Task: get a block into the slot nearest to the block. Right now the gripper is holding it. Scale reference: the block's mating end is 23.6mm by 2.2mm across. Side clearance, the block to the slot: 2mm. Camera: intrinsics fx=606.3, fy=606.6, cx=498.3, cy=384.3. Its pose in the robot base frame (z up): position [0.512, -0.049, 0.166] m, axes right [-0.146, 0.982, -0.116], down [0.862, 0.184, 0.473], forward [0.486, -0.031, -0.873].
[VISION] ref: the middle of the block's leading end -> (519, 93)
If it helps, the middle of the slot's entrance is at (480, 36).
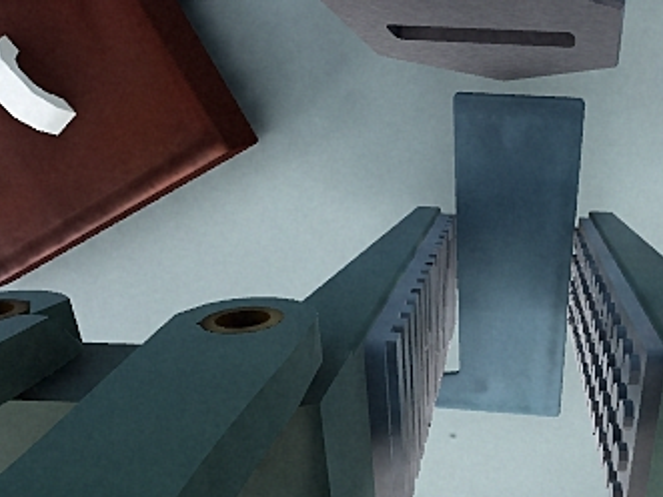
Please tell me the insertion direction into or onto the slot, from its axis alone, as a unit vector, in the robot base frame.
[-0.95, -0.08, -0.29]
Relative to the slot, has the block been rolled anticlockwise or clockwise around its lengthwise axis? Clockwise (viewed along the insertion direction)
clockwise
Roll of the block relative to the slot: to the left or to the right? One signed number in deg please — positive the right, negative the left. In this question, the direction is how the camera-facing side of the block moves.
6
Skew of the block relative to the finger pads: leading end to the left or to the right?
right
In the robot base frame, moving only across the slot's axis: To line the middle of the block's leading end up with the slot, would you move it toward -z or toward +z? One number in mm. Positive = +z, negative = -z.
15
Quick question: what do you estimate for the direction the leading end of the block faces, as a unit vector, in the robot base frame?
[-1.00, -0.08, 0.02]
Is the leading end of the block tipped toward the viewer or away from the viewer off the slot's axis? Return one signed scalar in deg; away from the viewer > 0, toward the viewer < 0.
-18
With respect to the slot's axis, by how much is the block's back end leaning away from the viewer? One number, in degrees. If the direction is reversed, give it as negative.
18
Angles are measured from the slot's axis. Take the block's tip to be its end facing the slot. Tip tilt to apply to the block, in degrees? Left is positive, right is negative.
-2°
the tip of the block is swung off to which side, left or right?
left
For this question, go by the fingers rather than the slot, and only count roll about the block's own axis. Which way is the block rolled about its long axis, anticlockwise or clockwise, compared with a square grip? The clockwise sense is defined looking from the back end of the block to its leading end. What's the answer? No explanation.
anticlockwise
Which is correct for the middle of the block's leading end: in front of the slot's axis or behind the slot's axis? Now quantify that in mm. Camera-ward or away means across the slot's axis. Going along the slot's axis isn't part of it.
behind, 15 mm
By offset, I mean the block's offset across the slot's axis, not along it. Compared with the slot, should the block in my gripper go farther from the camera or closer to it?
It should go closer to the camera.
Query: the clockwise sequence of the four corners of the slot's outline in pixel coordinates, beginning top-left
(383, 24), (574, 32), (575, 47), (397, 39)
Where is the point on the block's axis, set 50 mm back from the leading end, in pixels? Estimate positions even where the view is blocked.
(501, 352)
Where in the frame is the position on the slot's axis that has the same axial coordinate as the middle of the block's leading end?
(478, 63)
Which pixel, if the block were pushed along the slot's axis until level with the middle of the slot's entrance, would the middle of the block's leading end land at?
(521, 70)
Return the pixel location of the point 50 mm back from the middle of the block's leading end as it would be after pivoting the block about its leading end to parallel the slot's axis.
(493, 376)
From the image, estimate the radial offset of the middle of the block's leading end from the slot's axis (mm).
16 mm
